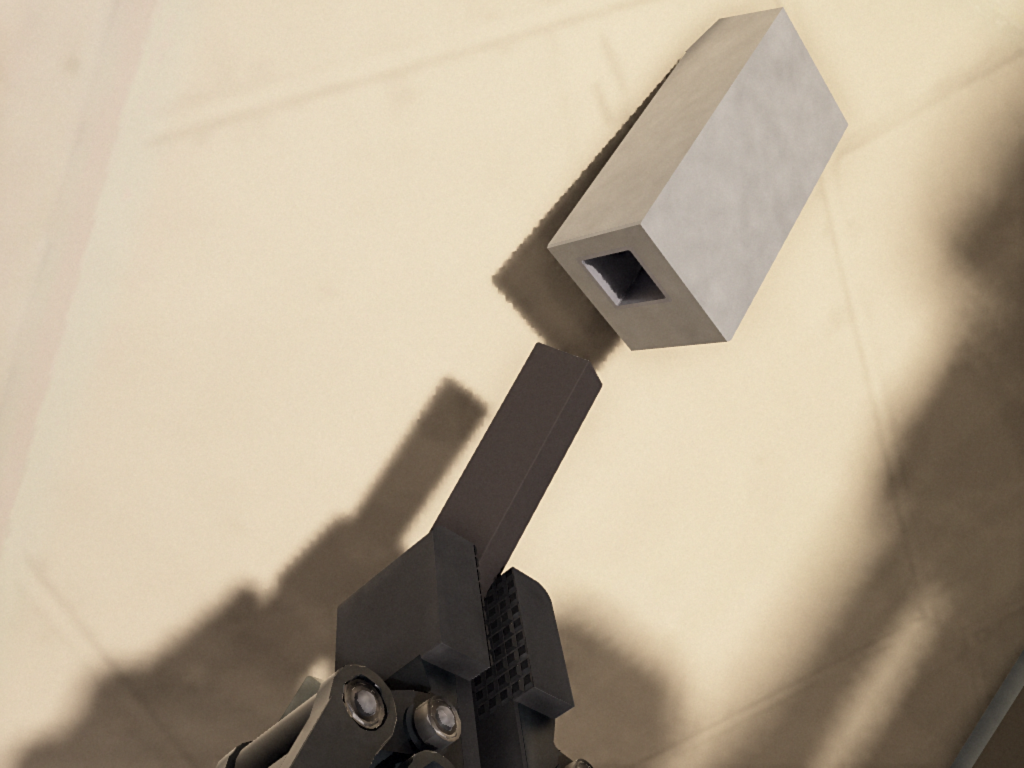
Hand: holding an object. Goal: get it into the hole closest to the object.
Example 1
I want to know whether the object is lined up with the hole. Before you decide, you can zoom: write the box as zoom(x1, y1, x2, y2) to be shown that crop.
zoom(330, 130, 780, 580)
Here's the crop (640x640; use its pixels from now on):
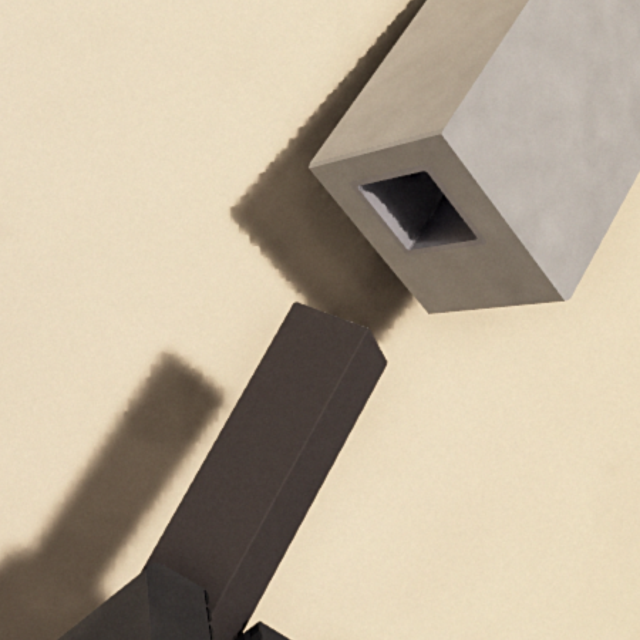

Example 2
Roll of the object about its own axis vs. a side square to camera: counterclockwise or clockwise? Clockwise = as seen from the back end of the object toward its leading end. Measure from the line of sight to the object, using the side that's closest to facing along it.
Counterclockwise

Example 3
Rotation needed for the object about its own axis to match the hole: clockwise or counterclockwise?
Counterclockwise

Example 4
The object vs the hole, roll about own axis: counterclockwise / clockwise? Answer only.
Clockwise

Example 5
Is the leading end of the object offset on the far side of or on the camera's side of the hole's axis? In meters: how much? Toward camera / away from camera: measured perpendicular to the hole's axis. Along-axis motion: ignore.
Camera's side, 0.0002 m

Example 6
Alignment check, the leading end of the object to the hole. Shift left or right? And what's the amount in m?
Left, 0.0002 m

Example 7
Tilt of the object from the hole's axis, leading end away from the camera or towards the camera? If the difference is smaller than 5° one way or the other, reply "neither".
Towards

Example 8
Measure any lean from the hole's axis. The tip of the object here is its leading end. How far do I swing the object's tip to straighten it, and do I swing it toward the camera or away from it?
11°, away from the camera
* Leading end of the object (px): [342, 330]
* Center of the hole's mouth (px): [416, 212]
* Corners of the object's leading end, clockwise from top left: [294, 299], [369, 327], [390, 362], [317, 334]
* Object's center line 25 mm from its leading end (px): [218, 551]
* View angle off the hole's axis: 55°
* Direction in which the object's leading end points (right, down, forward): [0.49, -0.84, 0.24]
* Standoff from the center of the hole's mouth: 0.0168 m
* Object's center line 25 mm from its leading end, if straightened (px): [210, 535]
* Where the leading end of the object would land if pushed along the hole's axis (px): [418, 212]
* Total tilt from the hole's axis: 12°
